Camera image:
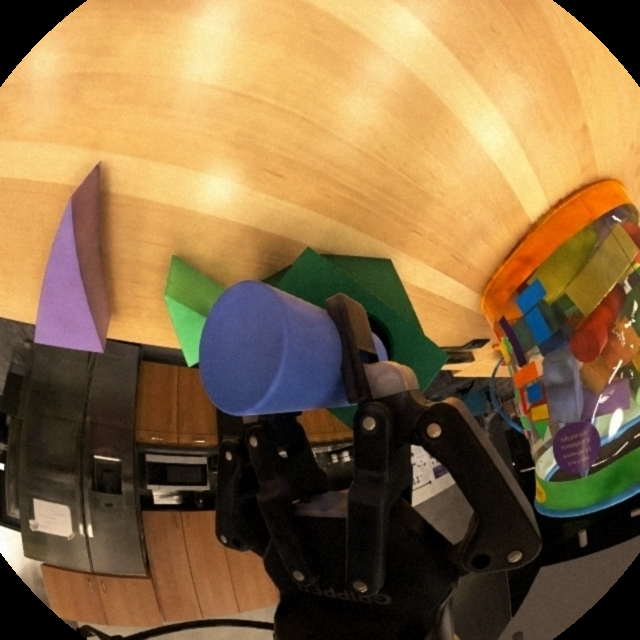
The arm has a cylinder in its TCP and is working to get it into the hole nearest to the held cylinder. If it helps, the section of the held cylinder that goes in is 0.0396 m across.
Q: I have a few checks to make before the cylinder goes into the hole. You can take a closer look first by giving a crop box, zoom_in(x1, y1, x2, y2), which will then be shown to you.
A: zoom_in(180, 170, 510, 500)
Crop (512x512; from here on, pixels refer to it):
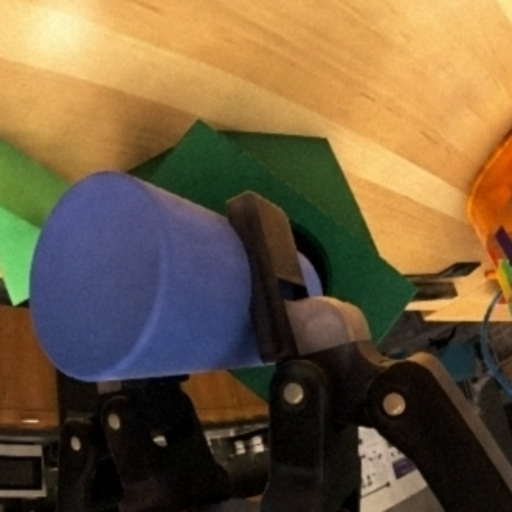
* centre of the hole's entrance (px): (269, 279)
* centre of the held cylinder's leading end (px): (266, 302)
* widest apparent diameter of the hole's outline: 127 px
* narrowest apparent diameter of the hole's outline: 125 px
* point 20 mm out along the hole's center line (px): (269, 277)
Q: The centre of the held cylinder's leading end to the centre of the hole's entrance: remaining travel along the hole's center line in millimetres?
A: Can't tell exactly when looking along the axis: about 3 to 18 mm. A look from the side would help.
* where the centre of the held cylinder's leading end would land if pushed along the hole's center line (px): (266, 302)
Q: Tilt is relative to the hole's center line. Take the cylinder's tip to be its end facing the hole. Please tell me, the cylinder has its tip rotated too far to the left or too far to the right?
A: Too far to the right.
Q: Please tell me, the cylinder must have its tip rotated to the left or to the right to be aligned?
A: To the left.
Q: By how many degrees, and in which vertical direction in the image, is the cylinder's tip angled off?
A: 6° down
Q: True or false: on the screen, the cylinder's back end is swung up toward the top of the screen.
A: True
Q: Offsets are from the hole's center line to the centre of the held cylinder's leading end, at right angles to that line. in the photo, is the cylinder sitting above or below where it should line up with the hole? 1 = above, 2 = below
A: 2
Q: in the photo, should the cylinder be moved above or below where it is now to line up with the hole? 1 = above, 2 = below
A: 1
